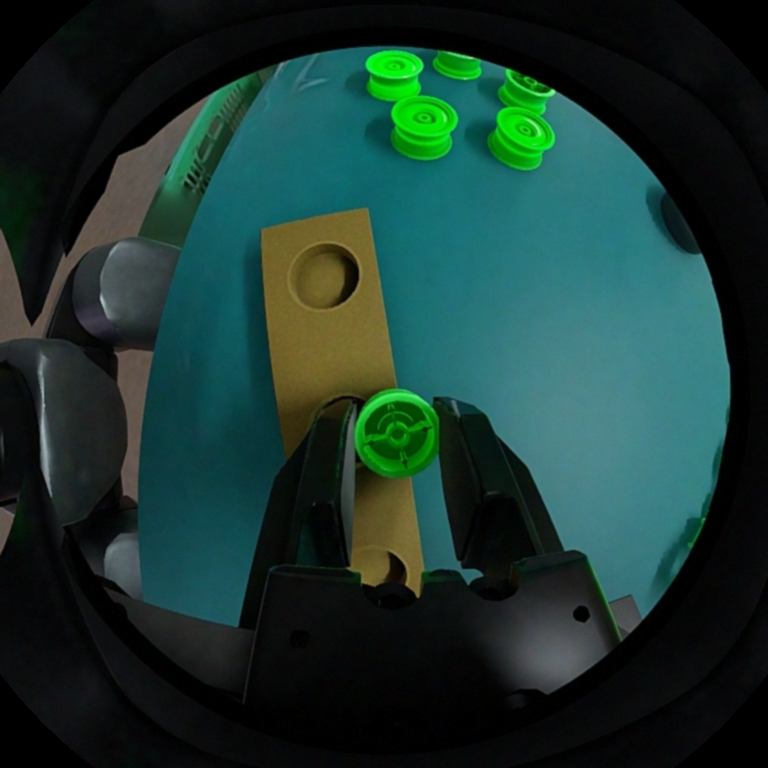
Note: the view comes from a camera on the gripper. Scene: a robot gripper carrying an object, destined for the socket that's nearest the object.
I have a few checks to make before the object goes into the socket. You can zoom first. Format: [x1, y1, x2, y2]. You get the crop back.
[300, 270, 580, 550]
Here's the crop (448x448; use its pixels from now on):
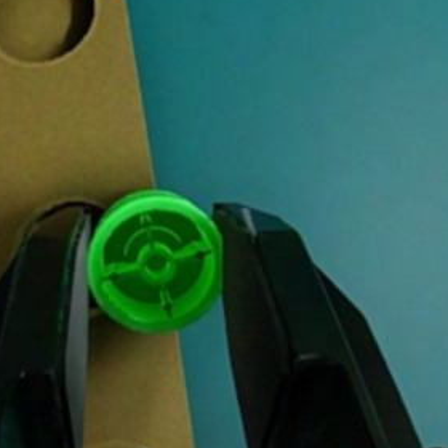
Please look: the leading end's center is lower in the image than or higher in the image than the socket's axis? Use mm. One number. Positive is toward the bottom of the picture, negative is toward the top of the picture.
-3.0
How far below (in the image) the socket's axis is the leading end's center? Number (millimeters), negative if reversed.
-3.0
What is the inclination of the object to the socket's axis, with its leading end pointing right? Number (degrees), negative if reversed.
-1.1
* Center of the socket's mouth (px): (74, 261)
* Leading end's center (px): (153, 251)
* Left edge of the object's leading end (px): (91, 251)
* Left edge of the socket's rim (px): (16, 260)
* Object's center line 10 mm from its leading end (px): (155, 260)
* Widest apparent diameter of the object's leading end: 122 px
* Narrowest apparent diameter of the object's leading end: 118 px
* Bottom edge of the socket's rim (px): (75, 319)
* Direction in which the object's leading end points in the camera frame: [-0.02, -0.06, 1.00]
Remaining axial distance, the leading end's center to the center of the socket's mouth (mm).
Can't tell exactly when looking along the axis: roughly 0 to 12 mm. A look from the side would help.
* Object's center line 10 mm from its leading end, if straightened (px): (154, 256)
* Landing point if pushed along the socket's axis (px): (152, 248)
